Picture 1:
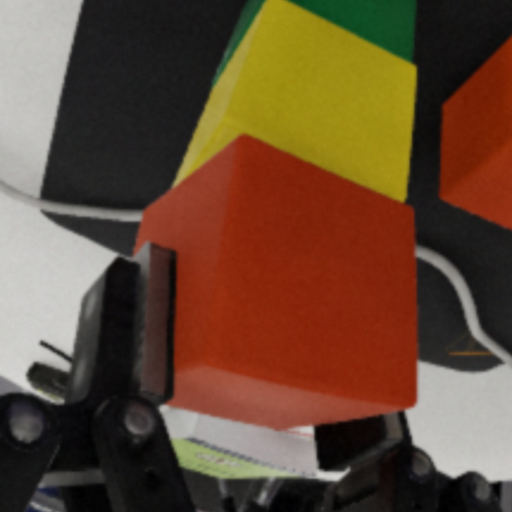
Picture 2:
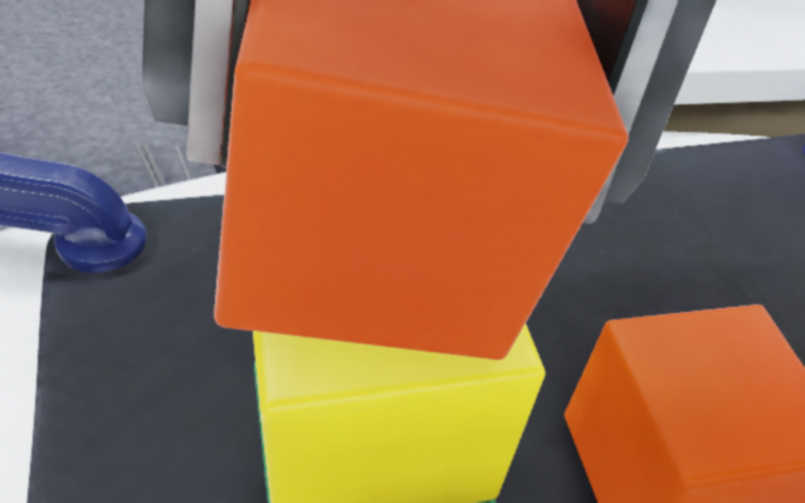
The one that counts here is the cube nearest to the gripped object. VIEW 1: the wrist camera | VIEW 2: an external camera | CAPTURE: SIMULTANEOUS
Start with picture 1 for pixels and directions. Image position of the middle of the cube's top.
[275, 209]
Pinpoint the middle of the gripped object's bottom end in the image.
[273, 210]
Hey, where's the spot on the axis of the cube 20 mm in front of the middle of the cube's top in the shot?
[257, 275]
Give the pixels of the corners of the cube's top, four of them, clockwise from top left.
[223, 119], [408, 202], [314, 275], [162, 210]
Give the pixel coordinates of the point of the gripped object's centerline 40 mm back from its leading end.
[255, 364]
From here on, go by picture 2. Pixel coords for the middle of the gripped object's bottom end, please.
[365, 241]
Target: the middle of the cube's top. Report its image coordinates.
[382, 281]
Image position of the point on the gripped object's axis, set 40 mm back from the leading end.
[416, 60]
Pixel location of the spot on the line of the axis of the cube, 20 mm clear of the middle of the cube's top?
[390, 203]
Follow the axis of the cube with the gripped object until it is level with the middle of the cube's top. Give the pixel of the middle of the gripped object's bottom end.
[364, 258]
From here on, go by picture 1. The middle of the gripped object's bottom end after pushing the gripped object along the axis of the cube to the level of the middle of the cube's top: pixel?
[277, 195]
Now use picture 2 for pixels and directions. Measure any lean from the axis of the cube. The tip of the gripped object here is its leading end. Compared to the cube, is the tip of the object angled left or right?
Left.
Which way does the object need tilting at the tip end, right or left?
Right
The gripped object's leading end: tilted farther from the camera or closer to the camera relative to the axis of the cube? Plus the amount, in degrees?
0°
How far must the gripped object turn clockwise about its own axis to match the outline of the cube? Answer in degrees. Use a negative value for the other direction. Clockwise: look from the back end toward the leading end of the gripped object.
-11
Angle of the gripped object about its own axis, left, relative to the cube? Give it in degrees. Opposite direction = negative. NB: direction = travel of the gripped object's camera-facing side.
11
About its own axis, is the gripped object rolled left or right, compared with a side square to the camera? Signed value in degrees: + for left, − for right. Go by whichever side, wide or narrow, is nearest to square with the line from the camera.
-11
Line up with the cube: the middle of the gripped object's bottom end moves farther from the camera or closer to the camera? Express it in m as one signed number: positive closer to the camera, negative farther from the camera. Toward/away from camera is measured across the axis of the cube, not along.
0.006
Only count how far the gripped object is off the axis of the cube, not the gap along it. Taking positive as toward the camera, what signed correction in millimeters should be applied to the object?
+6 mm
